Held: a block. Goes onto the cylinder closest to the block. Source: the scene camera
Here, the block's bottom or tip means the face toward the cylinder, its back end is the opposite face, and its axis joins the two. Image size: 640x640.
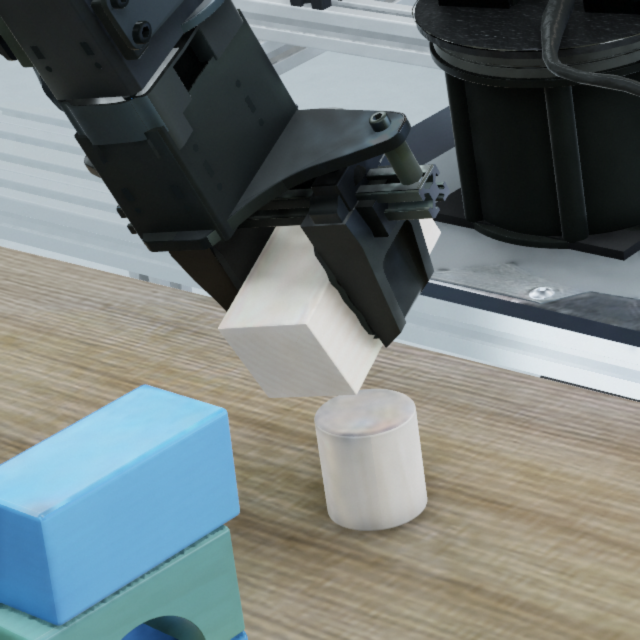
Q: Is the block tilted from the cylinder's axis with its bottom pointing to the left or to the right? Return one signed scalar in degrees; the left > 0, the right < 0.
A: -21
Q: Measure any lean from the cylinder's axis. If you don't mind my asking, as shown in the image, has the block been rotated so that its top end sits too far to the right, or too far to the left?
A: Its top end sits 21° too far to the left.
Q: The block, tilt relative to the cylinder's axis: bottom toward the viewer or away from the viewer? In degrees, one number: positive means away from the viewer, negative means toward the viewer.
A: 13
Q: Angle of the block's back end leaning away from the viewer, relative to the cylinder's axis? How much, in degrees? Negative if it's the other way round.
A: -13
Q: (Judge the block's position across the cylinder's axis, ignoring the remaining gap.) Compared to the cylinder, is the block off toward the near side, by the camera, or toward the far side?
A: Toward the near side, 1.4 mm.
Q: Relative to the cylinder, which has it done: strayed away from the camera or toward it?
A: toward
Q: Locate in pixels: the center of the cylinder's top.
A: [364, 411]
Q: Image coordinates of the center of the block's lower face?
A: [356, 314]
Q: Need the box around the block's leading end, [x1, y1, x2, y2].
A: [268, 232, 442, 398]
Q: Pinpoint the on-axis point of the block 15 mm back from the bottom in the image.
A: [331, 277]
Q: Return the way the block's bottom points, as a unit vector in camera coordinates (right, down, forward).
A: [0.46, 0.68, 0.57]
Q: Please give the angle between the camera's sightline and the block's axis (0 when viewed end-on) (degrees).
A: 55
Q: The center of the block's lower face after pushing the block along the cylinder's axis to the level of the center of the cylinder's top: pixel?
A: [369, 413]
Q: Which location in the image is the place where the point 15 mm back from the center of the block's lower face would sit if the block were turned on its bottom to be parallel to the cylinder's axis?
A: [349, 265]
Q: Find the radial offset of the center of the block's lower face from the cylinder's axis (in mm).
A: 2.0
